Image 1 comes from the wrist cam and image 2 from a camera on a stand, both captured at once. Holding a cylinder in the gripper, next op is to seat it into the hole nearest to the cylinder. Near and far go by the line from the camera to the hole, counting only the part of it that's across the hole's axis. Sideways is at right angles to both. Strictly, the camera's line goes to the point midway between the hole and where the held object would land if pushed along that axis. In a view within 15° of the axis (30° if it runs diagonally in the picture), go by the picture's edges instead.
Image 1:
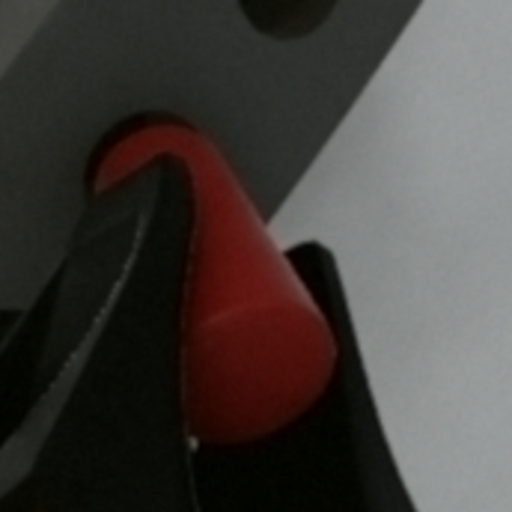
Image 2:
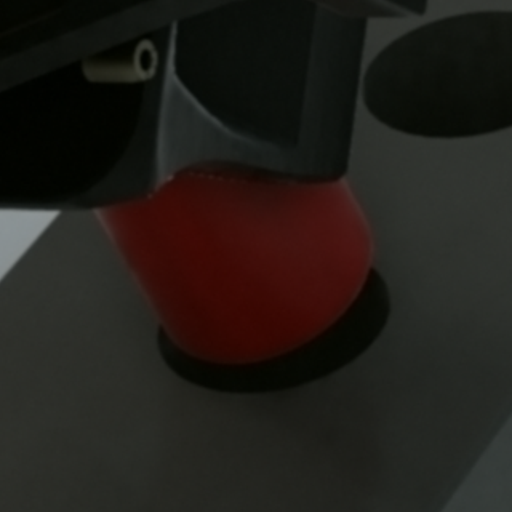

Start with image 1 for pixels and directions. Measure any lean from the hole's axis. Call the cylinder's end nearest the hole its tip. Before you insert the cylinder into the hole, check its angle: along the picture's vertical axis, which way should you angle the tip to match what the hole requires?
Down
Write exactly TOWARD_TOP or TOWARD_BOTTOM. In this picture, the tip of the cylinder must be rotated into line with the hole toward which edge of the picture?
TOWARD_BOTTOM
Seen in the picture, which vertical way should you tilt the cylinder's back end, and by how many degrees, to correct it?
Up, 13°
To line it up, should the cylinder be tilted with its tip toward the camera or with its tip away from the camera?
Tilt it 5° with its tip toward the camera.
